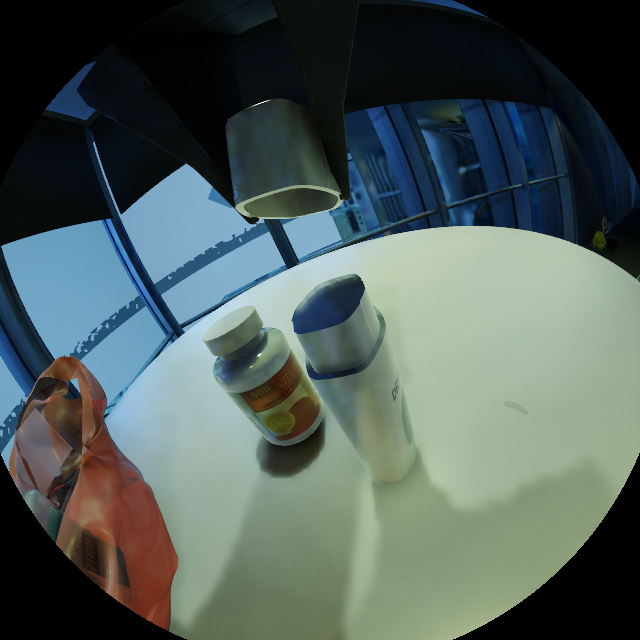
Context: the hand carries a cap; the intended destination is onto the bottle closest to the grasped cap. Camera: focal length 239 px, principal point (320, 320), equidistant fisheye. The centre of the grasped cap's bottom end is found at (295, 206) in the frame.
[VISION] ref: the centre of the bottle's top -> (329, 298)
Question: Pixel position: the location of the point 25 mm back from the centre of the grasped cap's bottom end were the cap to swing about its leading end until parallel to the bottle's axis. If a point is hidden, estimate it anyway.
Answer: (265, 139)

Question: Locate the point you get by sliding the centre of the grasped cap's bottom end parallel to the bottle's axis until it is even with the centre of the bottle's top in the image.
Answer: (332, 293)

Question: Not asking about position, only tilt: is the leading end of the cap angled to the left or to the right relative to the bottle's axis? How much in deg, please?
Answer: left, 12°

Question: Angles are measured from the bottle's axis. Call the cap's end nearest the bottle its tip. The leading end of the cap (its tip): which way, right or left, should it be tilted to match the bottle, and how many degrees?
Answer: Right, 12°

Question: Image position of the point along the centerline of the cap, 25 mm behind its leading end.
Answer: (283, 139)

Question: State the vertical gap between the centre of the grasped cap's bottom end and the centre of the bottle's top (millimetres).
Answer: 32.0 mm

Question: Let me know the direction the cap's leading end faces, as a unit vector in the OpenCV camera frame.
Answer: [0.18, 0.95, 0.27]

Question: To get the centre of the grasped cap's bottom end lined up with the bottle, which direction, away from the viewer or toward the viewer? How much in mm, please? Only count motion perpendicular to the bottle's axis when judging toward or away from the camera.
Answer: toward, 2.7 mm

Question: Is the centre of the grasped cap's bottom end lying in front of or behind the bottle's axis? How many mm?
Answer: behind, 2.7 mm

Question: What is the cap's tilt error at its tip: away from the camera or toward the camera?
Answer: The tip is off by 10° toward the camera.
